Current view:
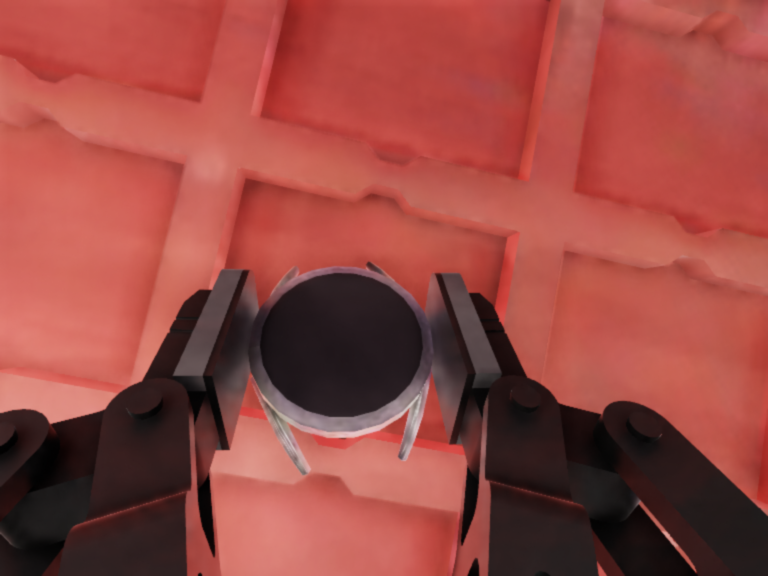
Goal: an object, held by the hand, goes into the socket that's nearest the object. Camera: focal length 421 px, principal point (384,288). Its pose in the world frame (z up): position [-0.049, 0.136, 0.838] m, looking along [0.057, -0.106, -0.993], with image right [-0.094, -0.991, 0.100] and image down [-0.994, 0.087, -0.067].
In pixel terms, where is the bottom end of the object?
(342,355)
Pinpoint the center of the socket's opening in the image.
(359,313)
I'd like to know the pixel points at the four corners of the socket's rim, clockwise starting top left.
(240,152), (523,218), (478,472), (176,419)
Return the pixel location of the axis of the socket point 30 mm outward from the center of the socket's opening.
(365,312)
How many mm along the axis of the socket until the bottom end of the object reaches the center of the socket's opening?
Hard to tell when looking along the axis: probably 13 to 27 mm. A side view would settle it.
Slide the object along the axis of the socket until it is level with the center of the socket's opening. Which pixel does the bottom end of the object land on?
(342,351)
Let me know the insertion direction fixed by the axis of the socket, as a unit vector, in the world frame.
[0.00, 0.00, -1.00]
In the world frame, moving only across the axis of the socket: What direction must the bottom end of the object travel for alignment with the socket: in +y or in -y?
-y
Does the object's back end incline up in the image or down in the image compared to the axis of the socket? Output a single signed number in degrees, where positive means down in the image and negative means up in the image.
-31
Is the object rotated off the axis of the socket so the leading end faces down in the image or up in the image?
Down
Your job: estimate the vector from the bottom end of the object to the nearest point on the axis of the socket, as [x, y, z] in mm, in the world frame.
[11.1, -6.3, 0.0]
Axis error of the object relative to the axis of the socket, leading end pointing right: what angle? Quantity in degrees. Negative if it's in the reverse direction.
-1
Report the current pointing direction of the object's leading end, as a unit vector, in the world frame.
[-0.51, 0.06, -0.86]
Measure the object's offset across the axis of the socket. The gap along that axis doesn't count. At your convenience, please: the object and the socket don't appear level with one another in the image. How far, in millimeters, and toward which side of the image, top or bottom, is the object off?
Toward the bottom, 12 mm
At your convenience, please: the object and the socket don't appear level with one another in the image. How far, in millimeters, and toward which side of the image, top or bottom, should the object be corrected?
Toward the top, 12 mm
